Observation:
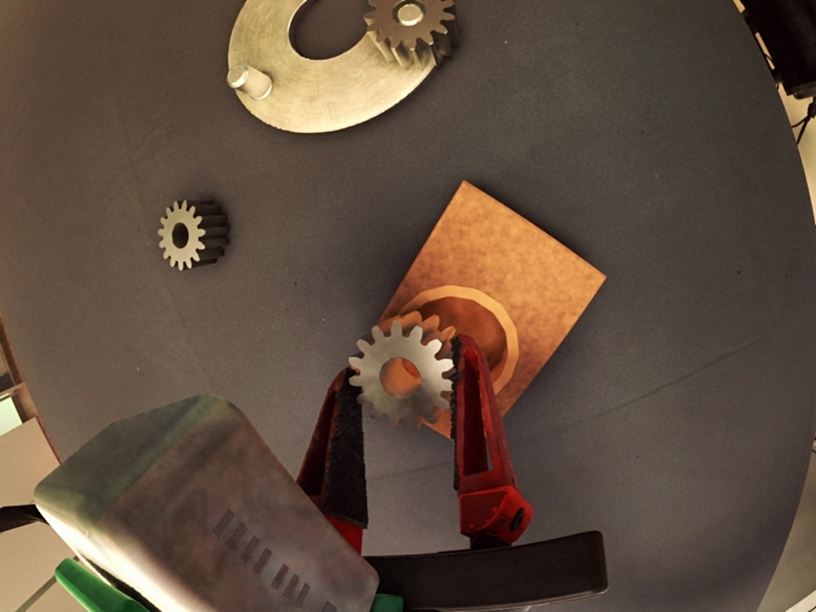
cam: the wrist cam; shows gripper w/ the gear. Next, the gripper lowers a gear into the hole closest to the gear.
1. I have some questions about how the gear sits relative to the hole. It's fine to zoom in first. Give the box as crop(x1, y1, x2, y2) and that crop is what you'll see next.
crop(270, 160, 590, 480)
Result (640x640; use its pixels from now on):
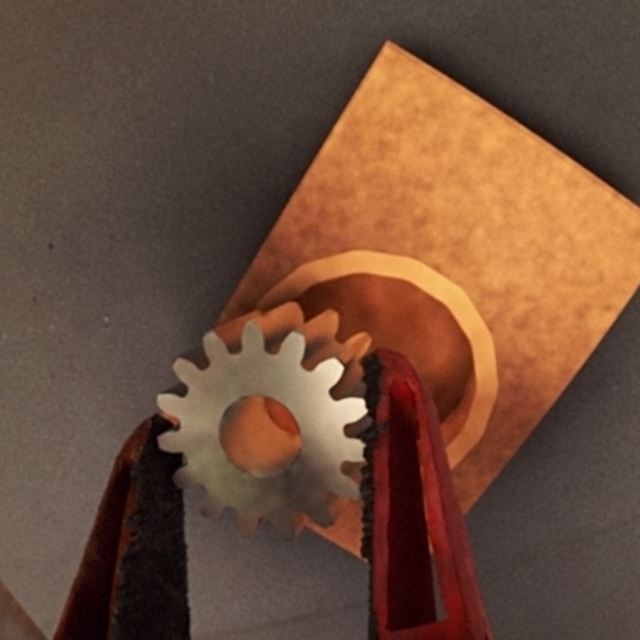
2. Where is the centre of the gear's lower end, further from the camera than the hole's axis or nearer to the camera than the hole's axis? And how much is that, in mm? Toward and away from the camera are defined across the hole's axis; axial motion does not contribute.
7.0 mm further
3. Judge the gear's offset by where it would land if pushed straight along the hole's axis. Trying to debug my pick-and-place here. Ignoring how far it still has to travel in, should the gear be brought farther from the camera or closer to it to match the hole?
Closer
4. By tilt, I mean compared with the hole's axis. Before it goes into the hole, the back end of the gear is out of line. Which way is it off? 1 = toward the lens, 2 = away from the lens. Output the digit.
1
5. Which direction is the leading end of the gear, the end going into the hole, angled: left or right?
right
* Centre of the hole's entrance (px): (365, 381)
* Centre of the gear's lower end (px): (298, 401)
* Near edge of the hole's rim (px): (399, 277)
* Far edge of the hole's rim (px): (333, 474)
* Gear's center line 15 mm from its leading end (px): (276, 421)
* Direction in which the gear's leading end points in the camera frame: [0.31, -0.12, 0.94]
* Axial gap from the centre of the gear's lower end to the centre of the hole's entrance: 4.9 mm
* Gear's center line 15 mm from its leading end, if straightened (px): (286, 429)
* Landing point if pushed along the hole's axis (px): (302, 392)
